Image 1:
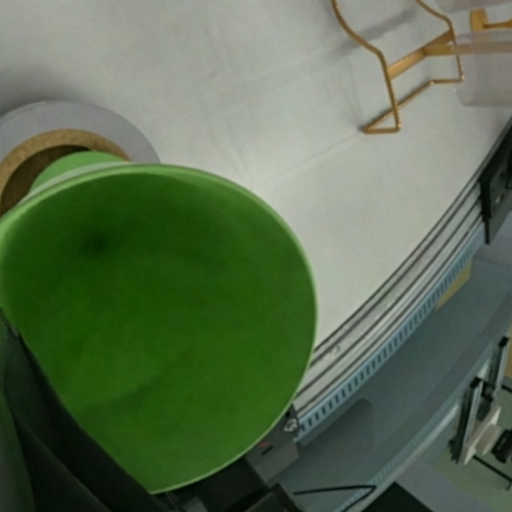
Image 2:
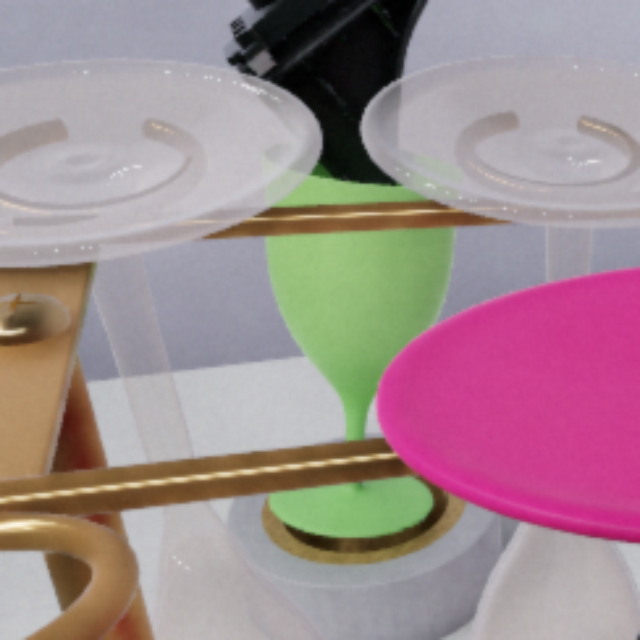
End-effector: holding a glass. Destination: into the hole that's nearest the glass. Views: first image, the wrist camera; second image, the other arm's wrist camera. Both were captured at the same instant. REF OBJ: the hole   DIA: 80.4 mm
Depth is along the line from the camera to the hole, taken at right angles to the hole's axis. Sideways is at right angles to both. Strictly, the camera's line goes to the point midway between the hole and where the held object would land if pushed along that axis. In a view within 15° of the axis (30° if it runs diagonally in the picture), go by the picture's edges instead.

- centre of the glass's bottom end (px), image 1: [90, 217]
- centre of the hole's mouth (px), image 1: [67, 212]
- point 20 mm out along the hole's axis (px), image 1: [74, 221]
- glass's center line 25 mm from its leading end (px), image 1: [93, 226]
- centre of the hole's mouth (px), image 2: [366, 502]
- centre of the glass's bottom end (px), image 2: [352, 501]
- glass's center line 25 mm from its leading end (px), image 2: [354, 455]
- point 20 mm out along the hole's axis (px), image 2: [361, 470]
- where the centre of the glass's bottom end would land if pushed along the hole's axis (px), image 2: [355, 515]
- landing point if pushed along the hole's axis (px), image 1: [86, 213]
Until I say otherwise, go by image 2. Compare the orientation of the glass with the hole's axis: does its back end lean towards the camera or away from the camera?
away
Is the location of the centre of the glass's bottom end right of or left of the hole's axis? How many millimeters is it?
6.2 mm left
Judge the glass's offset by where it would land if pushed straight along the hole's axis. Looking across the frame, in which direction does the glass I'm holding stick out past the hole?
To the left.
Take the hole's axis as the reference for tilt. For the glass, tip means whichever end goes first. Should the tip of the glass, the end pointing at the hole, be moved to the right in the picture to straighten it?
Yes
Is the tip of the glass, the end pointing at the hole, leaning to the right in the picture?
No
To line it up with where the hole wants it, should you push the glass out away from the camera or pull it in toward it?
Push out
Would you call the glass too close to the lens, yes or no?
Yes
